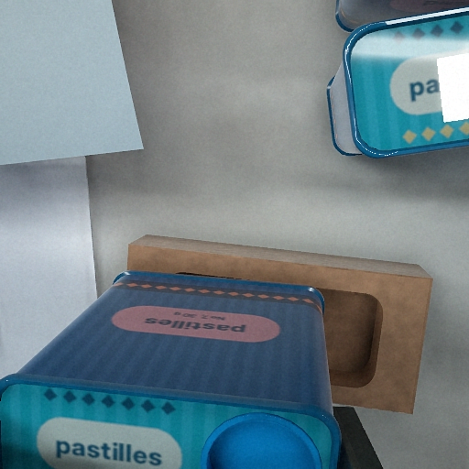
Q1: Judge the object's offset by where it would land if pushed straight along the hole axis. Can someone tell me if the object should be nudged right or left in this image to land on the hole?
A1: It should be nudged right.
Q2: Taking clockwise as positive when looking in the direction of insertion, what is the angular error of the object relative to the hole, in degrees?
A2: -2°
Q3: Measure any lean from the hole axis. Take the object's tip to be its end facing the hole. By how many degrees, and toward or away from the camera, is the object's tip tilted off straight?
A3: 4 degrees, toward the camera.
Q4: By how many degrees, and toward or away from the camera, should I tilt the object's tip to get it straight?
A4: 4 degrees, away from the camera.
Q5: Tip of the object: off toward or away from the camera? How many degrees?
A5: Toward, 4°
